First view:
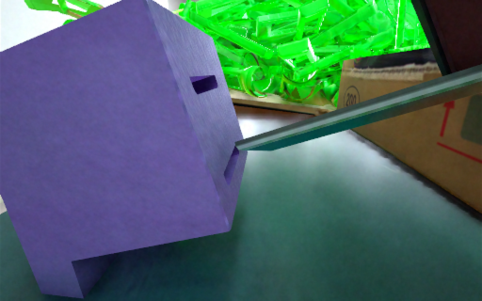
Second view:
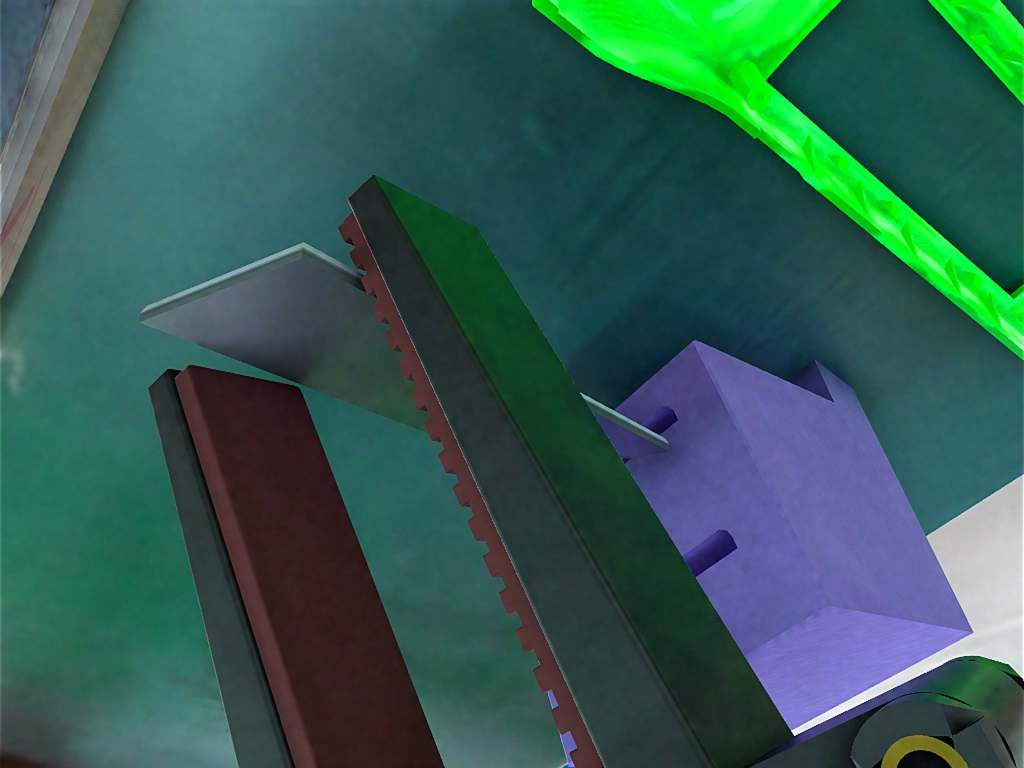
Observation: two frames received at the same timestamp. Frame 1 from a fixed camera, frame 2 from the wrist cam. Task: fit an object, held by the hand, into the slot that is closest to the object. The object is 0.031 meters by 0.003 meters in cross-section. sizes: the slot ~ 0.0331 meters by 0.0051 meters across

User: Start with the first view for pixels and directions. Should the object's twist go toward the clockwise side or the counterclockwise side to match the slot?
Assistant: counterclockwise

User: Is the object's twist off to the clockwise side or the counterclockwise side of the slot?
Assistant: clockwise

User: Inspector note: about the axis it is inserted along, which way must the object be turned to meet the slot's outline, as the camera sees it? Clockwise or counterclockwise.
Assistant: counterclockwise

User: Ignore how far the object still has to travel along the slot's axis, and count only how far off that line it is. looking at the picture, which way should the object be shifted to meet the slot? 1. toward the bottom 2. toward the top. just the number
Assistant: 1

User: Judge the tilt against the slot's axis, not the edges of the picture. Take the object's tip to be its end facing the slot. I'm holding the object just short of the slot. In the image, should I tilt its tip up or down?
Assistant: Up

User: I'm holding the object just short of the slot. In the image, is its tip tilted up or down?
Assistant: Down

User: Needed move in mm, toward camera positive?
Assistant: -3.1 mm

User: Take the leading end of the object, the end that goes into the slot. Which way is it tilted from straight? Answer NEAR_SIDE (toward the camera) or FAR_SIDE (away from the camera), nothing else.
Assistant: FAR_SIDE

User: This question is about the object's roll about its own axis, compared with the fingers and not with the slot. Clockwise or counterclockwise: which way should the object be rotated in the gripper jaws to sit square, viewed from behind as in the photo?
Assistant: Counterclockwise

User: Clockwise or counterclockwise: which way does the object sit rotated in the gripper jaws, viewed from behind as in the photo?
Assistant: Clockwise
